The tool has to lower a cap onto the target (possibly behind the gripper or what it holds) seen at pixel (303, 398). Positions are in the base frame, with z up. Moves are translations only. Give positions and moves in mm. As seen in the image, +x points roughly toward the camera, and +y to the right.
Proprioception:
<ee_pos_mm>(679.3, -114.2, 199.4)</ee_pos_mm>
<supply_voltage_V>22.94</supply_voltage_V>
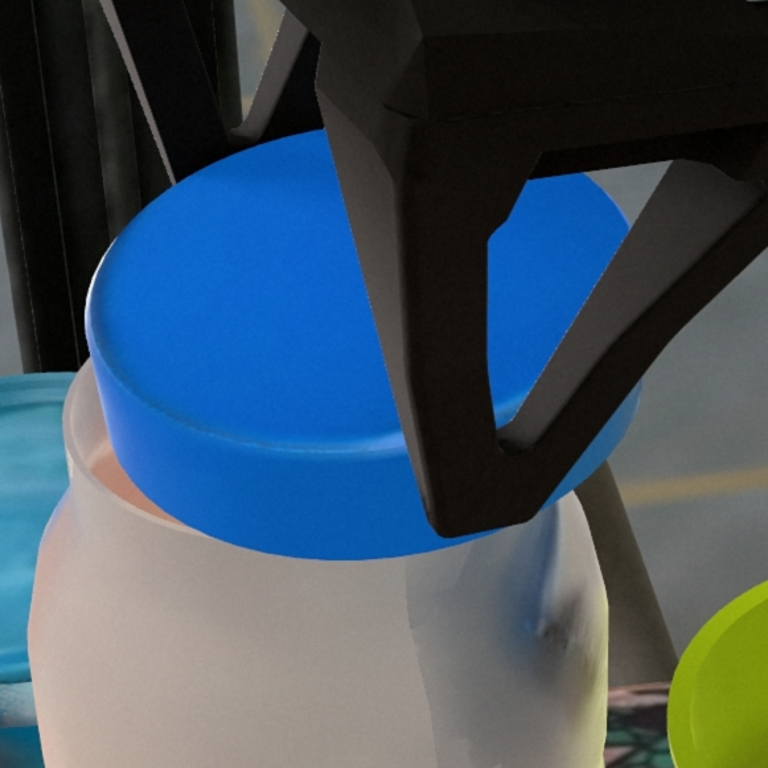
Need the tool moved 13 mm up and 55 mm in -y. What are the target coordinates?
(679.3, -169.2, 212.4)
